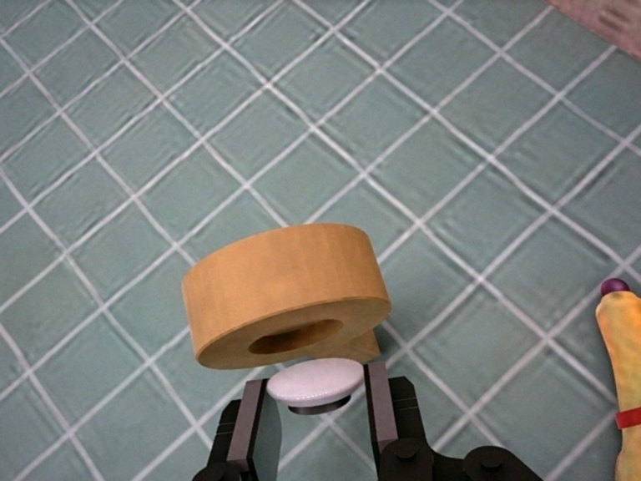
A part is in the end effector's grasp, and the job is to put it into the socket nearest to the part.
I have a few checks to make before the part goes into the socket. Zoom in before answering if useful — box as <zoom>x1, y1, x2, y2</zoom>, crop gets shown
<zoom>210, 260, 420, 470</zoom>
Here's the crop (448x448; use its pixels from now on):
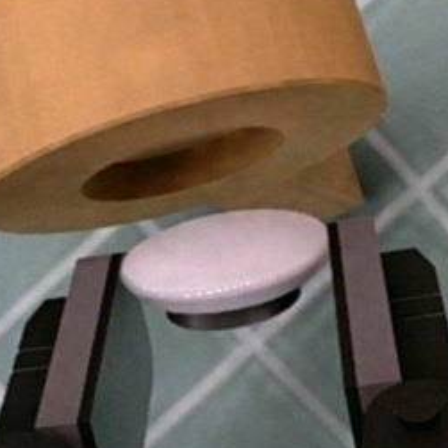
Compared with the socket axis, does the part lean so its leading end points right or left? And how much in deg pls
right, 5°
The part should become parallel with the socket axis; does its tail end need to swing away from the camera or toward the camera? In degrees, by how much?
toward, 30°
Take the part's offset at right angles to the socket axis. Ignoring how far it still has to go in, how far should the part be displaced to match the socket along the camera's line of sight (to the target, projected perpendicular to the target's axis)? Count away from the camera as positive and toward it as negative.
+10.8 mm
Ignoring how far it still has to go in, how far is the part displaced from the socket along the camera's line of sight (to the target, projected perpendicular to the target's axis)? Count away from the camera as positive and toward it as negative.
-10.8 mm
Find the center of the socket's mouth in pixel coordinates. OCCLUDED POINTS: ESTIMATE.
(184, 165)
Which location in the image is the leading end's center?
(220, 227)
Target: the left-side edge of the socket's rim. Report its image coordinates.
(81, 194)
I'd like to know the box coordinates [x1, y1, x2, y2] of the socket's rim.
[80, 127, 285, 201]
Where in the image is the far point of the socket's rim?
(190, 188)
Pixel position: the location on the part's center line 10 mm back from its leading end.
(232, 295)
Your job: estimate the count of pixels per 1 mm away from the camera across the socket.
1.6
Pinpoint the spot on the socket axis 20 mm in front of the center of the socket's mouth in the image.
(219, 296)
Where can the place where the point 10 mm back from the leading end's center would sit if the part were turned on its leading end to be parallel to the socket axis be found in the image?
(240, 298)
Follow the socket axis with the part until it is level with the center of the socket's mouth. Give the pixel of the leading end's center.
(197, 143)
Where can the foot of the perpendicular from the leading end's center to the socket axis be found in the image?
(205, 246)
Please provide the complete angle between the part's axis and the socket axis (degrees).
30°
